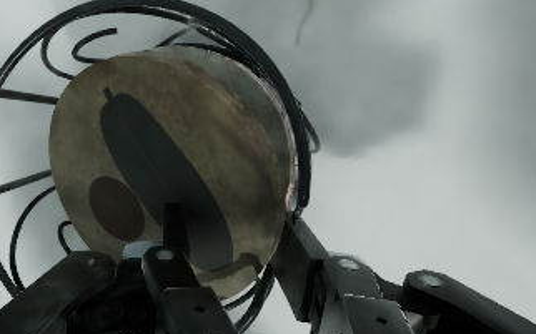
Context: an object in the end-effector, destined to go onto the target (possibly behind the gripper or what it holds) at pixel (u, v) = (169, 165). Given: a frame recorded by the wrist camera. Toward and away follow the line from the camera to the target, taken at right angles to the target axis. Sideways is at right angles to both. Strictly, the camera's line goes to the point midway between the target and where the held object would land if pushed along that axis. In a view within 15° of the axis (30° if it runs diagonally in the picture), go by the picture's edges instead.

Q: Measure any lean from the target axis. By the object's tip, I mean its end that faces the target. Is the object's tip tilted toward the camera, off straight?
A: Yes.
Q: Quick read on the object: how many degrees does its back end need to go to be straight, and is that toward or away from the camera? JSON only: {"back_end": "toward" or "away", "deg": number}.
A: {"back_end": "toward", "deg": 21}
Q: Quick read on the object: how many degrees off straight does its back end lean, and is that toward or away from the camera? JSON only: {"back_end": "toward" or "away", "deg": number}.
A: {"back_end": "away", "deg": 21}
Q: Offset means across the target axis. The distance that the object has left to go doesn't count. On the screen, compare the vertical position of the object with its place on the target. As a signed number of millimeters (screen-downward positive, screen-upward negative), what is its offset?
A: +4.2 mm
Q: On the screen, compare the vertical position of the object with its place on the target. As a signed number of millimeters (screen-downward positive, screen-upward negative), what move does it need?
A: -4.2 mm
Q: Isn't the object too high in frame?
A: No
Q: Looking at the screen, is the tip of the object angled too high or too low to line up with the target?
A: Too high
